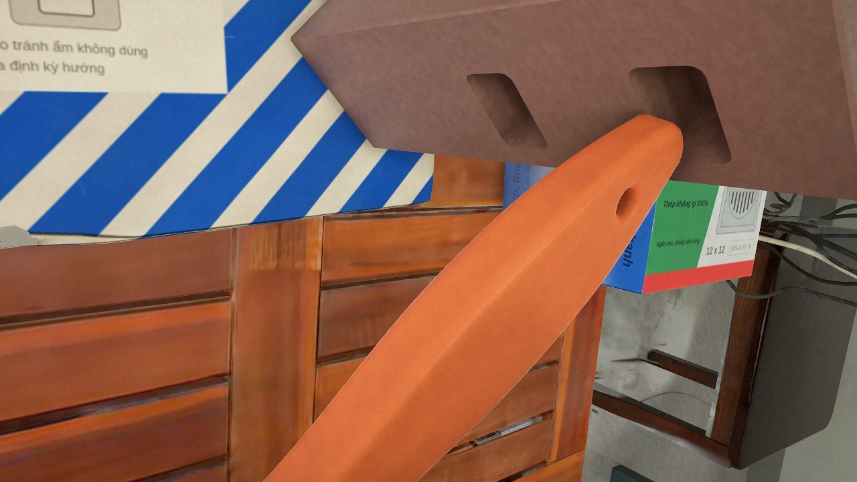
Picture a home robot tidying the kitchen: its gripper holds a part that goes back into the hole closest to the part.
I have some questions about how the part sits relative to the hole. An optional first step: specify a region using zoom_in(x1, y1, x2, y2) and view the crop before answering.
zoom_in(380, 0, 840, 460)
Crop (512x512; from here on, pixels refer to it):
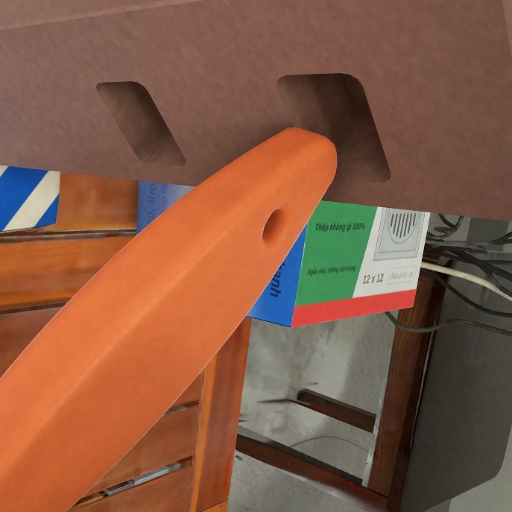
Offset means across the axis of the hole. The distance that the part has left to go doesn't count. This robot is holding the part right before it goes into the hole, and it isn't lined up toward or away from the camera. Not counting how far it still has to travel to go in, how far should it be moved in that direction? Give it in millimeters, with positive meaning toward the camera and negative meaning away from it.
+2 mm
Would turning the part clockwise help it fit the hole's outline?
No.
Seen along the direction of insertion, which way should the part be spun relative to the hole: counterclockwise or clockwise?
It should be spun counterclockwise.
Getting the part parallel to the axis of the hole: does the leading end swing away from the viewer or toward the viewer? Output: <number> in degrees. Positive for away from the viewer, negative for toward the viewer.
+5.8
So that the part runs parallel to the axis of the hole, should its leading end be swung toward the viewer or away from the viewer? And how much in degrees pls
5.8 degrees away
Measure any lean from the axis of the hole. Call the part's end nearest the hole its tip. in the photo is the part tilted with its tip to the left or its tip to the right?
right
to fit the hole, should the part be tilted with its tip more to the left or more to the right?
left
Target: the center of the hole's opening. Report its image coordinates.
[334, 130]
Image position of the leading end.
[319, 144]
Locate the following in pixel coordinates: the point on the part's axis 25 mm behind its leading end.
[208, 263]
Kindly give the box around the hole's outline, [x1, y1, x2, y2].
[272, 72, 394, 184]
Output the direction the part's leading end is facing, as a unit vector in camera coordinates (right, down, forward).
[0.69, -0.70, 0.18]
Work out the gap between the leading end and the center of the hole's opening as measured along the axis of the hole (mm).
1
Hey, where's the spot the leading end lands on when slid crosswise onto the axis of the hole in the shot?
[329, 136]
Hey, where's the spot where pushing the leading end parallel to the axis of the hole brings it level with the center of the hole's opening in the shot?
[323, 137]
